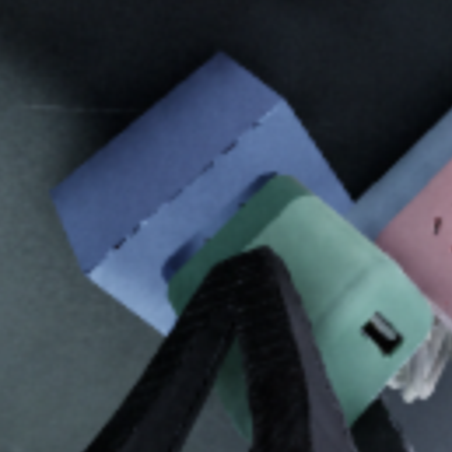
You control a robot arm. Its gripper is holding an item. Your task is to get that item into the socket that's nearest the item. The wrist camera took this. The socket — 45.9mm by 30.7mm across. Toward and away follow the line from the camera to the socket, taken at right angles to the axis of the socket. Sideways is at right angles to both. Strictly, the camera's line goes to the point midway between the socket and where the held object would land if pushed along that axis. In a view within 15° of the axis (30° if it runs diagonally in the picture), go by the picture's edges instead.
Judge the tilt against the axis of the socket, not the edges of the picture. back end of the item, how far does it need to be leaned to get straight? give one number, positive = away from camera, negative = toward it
+7°

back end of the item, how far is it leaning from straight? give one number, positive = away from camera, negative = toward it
-7°

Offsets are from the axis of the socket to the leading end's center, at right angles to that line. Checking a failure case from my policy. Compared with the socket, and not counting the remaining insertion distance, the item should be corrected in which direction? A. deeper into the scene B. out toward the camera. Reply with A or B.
A

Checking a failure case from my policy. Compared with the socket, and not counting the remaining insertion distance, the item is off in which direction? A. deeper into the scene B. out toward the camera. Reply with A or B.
B
